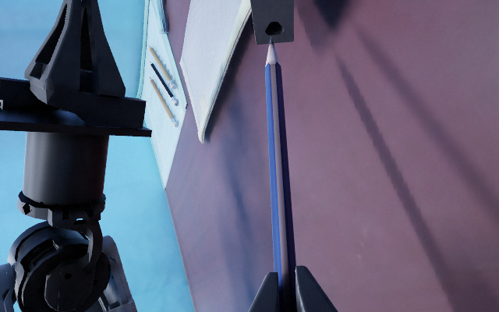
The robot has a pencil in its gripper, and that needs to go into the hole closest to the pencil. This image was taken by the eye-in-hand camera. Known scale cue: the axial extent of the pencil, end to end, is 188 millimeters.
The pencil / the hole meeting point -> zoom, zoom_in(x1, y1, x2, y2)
zoom_in(200, 0, 320, 120)
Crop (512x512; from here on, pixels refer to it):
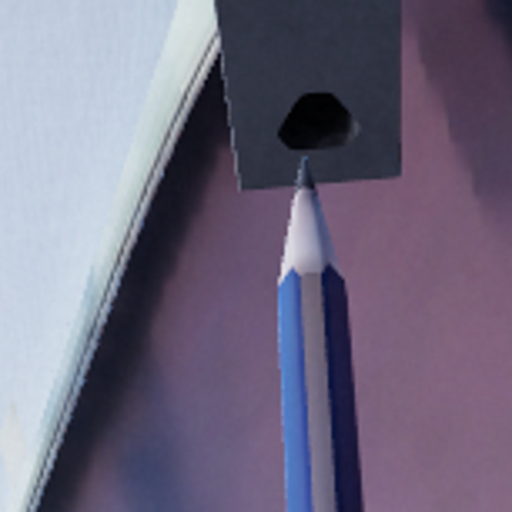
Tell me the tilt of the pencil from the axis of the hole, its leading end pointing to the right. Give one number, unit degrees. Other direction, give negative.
-1
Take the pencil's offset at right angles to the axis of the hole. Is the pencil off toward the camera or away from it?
toward
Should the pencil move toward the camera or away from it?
away
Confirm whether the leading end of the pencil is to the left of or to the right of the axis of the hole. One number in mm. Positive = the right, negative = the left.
-1.8
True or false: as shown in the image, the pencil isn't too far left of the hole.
False
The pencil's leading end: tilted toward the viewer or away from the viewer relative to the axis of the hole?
Away
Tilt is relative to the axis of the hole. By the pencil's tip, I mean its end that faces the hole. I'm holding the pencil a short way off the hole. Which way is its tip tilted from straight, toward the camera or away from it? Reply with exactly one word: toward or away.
away
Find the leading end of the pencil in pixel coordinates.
(303, 157)
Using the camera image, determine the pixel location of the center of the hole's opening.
(318, 124)
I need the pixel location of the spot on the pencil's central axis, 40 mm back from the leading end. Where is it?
(321, 447)
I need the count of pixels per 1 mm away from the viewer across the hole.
6.6
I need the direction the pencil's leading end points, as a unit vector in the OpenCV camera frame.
[-0.01, -0.86, 0.50]
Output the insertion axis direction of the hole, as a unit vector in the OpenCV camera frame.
[-0.01, -0.90, 0.43]
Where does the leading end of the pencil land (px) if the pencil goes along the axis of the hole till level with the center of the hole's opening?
(301, 109)
